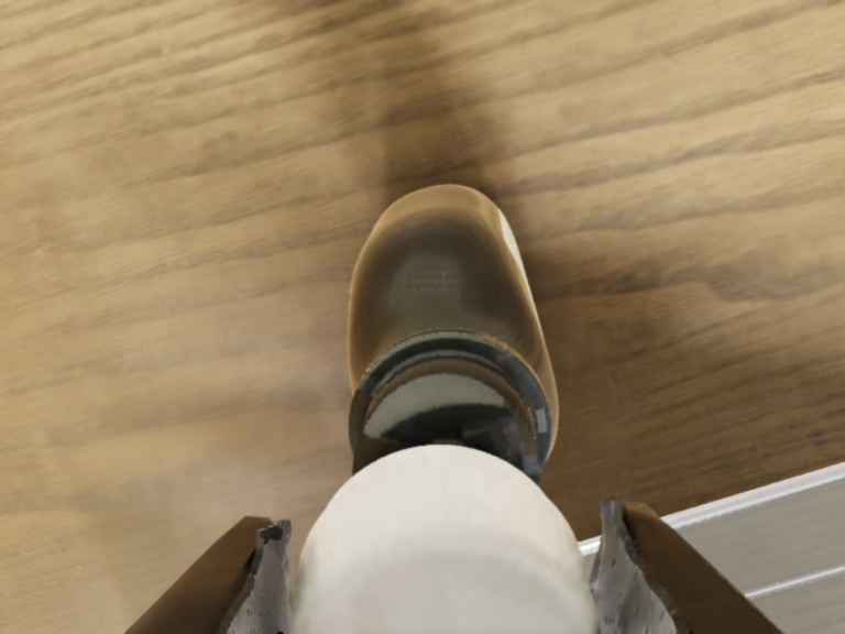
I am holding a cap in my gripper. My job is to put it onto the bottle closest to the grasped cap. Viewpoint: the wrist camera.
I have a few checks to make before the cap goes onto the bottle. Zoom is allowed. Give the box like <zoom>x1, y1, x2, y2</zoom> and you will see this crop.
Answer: <zoom>250, 254, 630, 634</zoom>
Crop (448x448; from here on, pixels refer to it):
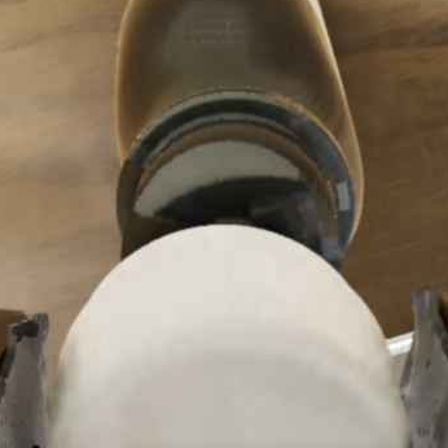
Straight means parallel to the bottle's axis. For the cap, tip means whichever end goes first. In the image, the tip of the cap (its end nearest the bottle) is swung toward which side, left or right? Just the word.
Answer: left
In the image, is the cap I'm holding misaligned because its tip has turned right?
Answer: No
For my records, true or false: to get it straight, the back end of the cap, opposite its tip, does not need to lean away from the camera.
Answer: False
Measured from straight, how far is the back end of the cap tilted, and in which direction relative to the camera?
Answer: 3°, toward the camera
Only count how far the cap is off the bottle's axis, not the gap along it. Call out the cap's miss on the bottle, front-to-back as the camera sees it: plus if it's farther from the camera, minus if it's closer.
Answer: +3.8 mm
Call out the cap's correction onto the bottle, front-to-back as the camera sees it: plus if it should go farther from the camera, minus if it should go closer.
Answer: -3.8 mm
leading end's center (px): [223, 365]
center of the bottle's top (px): [230, 260]
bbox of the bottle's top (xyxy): [119, 155, 342, 359]
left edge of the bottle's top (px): [119, 250]
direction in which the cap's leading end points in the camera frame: [-0.01, -0.21, 0.98]
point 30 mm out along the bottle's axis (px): [217, 414]
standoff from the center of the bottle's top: 15.6 mm
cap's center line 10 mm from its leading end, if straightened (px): [218, 425]
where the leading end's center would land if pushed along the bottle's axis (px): [229, 292]
